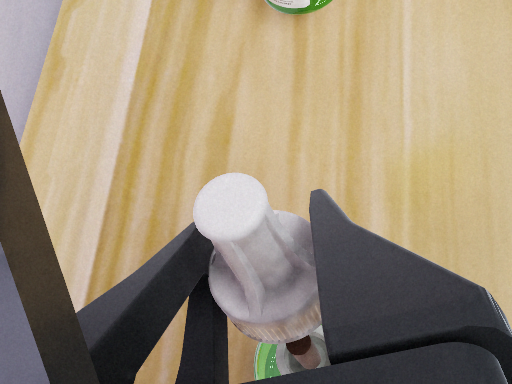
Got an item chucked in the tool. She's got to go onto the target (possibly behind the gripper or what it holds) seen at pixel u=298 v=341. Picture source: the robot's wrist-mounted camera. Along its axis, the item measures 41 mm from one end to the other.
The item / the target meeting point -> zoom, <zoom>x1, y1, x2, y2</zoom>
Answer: <zoom>140, 140, 360, 360</zoom>
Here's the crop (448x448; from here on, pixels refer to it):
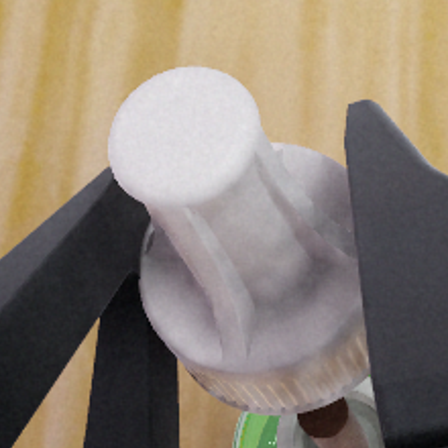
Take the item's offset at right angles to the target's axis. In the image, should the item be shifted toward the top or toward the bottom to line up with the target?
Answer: Toward the bottom
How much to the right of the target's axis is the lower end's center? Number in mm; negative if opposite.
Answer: -1.4
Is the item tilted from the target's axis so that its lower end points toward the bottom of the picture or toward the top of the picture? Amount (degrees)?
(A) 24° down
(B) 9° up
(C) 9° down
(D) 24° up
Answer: C
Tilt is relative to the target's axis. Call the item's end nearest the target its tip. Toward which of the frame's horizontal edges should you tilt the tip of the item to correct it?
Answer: Toward the top edge
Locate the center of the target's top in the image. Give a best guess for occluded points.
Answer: (322, 411)
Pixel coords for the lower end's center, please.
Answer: (285, 297)
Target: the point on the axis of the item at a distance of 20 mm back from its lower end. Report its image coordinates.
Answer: (239, 225)
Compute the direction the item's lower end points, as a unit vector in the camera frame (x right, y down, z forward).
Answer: [0.28, 0.53, 0.80]
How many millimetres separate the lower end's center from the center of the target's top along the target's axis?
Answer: Can't tell exactly when looking along the axis: about 19 to 37 mm. A side view would help.
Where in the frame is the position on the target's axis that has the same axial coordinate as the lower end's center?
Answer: (298, 379)
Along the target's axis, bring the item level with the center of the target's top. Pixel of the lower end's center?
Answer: (310, 339)
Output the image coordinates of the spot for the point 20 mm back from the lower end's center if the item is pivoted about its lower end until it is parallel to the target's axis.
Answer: (257, 251)
